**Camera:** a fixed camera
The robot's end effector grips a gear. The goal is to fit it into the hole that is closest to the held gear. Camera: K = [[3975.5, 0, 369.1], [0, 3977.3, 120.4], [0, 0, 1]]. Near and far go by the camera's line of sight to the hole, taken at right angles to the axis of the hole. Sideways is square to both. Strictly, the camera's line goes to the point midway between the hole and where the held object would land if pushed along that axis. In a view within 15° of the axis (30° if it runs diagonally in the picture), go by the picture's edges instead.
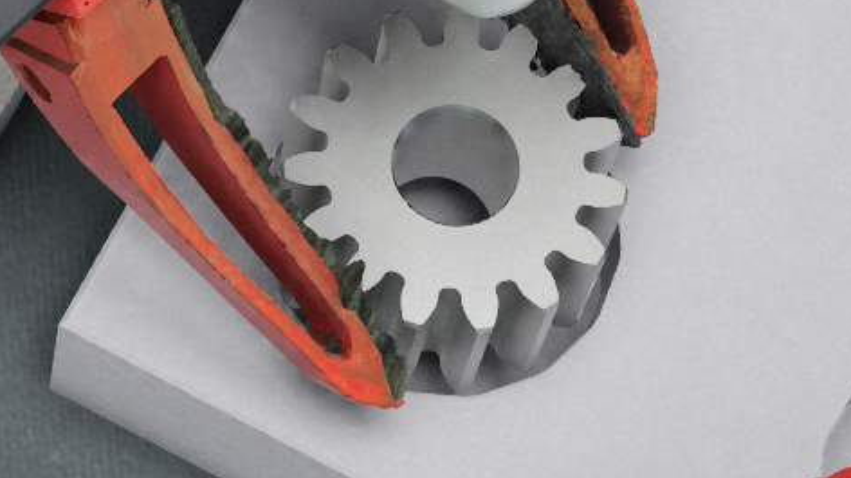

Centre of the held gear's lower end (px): (434, 233)
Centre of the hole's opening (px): (442, 222)
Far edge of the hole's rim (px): (506, 67)
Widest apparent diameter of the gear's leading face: 333 px
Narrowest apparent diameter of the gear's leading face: 311 px
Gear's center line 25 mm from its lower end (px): (455, 165)
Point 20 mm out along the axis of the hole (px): (464, 169)
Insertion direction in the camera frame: [-0.12, 0.35, 0.93]
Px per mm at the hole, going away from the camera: 7.4

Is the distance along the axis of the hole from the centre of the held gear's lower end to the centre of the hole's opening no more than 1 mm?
Yes
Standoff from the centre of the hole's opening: 1 mm
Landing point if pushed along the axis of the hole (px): (433, 235)
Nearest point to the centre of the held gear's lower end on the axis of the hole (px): (443, 220)

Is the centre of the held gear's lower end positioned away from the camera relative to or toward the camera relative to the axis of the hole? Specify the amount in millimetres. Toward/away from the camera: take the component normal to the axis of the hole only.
Toward, 2 mm

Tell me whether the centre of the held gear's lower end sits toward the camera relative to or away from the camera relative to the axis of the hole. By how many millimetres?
Toward, 2 mm

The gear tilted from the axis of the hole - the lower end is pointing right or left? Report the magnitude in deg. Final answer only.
Right, 1.7°
